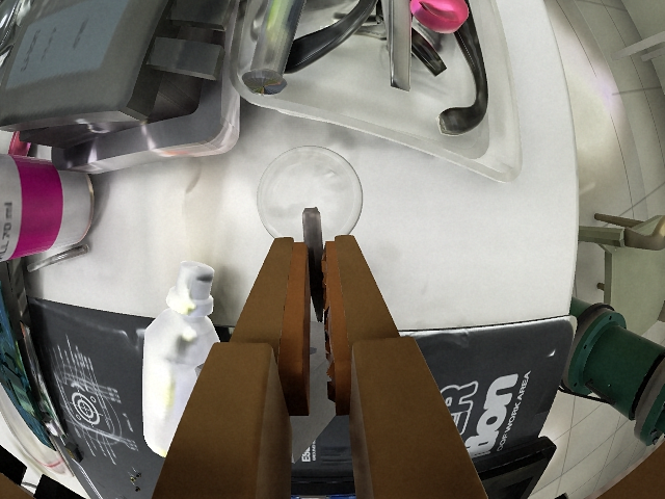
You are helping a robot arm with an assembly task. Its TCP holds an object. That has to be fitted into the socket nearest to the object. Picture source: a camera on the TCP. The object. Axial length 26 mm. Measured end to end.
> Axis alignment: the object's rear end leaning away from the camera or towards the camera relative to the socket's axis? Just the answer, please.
Towards
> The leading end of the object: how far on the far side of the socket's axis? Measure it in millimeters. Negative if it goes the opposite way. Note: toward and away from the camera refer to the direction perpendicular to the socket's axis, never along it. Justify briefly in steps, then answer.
Leading end at (320, 320), socket at (308, 351)
Gap along the axis ≈ 14.7 mm
Pushed straight in, it lands at (325, 373)
Its miss has a component of 24.4 px towards the camera
Scale that way ≈ 1.77 px/mm
Offset = 24.4 / 1.77 = 13.8 mm
=> -13.8
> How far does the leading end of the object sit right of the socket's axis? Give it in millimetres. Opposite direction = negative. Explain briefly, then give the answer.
Leading end at (320, 320), socket at (308, 351)
Gap along the axis ≈ 14.7 mm
Pushed straight in, it lands at (325, 373)
Its miss has a component of 14.7 px right
Scale that way ≈ 3.68 px/mm
Offset = 14.7 / 3.68 = 4.0 mm
=> 4.0
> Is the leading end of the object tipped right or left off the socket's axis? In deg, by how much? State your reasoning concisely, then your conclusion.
Leading end at (320, 320)
20 mm back along its center line: (313, 236)
If it were straight, that would be at (312, 235)
The difference has a component of 0.7 px right
At about 4.61 px/mm, that's 0.7 / 4.61 = 0.2 mm
Its rear end leans asin(0.2 / 20) = 1° that way, so its leading end points left
=> Left, 1 degree
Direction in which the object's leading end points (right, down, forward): [0.06, 0.97, 0.23]
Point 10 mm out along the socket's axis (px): (304, 319)
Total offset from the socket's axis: 14.4 mm
